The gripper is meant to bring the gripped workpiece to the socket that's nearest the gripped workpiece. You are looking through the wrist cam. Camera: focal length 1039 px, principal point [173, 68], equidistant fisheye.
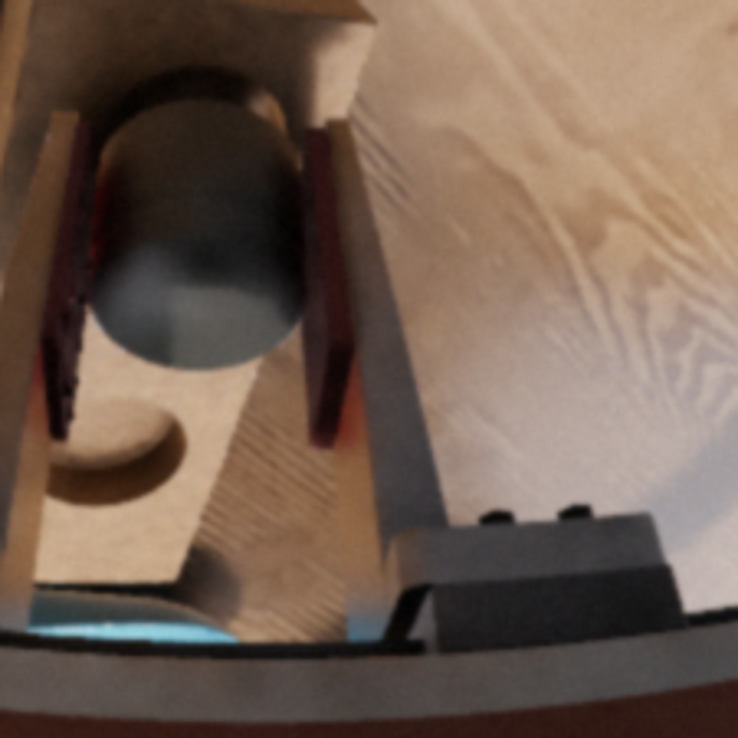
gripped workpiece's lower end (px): [199, 178]
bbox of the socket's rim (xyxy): [91, 65, 286, 237]
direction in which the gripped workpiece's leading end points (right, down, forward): [0.03, -0.60, 0.80]
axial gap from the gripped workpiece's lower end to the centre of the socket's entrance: 7.2 mm
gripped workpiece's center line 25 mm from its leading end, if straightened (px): [239, 275]
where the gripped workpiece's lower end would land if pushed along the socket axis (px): [189, 154]

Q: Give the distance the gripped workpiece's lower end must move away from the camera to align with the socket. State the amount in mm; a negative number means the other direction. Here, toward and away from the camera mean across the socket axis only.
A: +0.2

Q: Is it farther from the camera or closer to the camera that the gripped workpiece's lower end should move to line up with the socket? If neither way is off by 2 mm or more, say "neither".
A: neither

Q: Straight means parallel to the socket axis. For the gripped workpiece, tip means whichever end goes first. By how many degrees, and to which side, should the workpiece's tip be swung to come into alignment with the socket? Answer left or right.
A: 16 degrees, left

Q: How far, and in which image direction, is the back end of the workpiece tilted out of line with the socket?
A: 16° to the left

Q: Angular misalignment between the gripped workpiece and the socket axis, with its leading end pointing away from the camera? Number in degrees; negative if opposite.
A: -5

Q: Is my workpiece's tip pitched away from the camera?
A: No.
